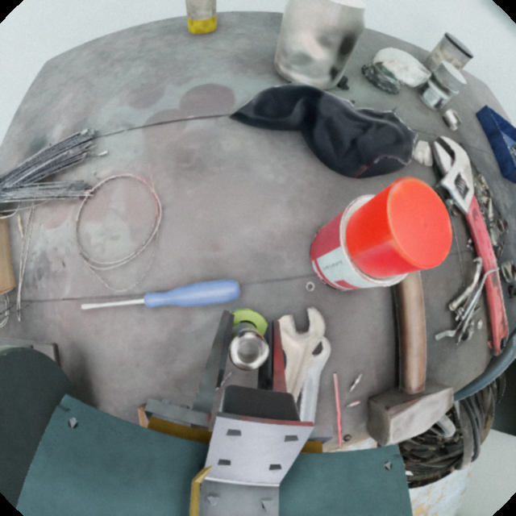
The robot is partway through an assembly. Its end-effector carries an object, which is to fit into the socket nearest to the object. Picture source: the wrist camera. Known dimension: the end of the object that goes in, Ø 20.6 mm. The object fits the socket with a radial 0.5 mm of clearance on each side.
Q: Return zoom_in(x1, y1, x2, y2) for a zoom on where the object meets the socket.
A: zoom_in(200, 280, 300, 380)
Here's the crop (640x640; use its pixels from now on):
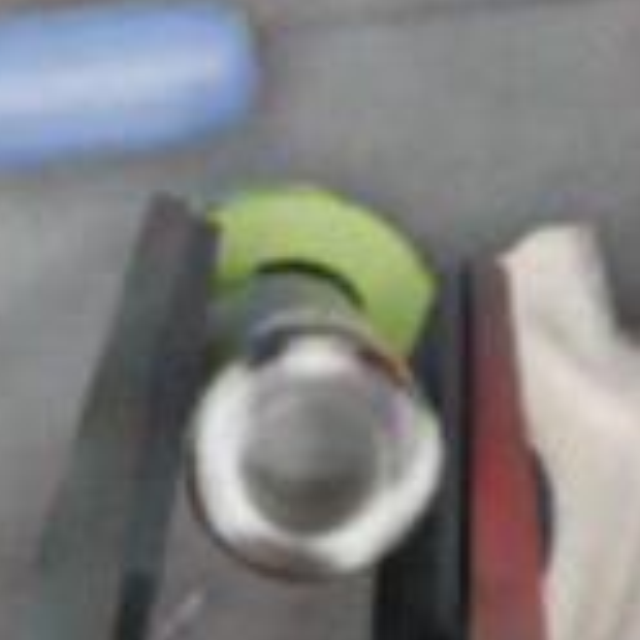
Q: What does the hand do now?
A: Tilt the object's tail end 3 degrees up in the image, pivoting on its leading end. Shift the object 2 mm right and 1 mm down in the image. Then push it straight in.
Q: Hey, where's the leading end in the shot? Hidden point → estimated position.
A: (283, 361)
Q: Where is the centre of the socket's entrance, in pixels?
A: (291, 344)
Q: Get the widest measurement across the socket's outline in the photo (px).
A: 173
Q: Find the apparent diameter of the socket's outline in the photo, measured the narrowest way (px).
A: 167
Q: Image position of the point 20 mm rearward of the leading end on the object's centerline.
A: (296, 400)
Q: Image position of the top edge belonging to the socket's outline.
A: (291, 258)
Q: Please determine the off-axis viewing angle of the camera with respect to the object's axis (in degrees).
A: 12
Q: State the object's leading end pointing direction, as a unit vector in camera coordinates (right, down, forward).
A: [-0.12, 0.12, 0.98]
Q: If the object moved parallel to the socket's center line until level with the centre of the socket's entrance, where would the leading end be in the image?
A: (276, 334)
